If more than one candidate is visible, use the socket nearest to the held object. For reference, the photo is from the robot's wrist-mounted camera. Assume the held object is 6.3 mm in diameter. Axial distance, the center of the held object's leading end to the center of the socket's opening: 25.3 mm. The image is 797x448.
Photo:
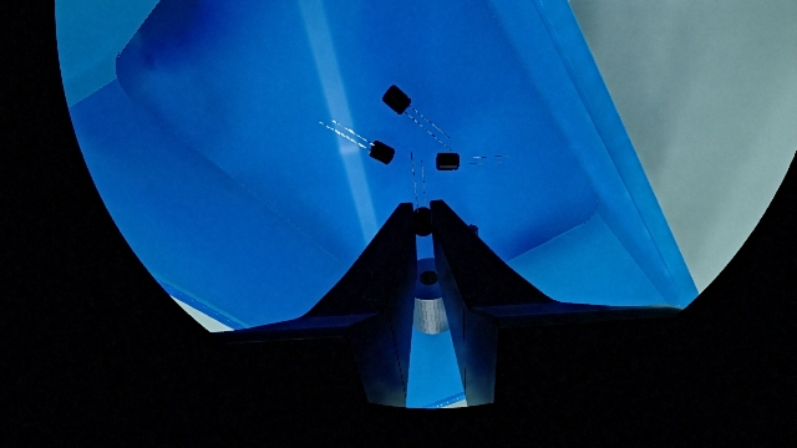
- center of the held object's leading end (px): (424, 231)
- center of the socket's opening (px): (428, 277)
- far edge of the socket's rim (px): (428, 270)
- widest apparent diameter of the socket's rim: 19 px
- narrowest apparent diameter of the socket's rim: 14 px
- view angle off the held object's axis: 52°
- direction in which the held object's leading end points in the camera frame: [0.12, 0.79, 0.60]
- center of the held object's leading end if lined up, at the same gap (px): (423, 227)
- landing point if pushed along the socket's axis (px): (429, 282)

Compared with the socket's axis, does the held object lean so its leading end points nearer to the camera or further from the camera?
nearer

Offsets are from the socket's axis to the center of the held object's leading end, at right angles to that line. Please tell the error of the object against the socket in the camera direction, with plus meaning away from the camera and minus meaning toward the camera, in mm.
-2.2 mm

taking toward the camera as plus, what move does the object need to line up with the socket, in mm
-2.2 mm
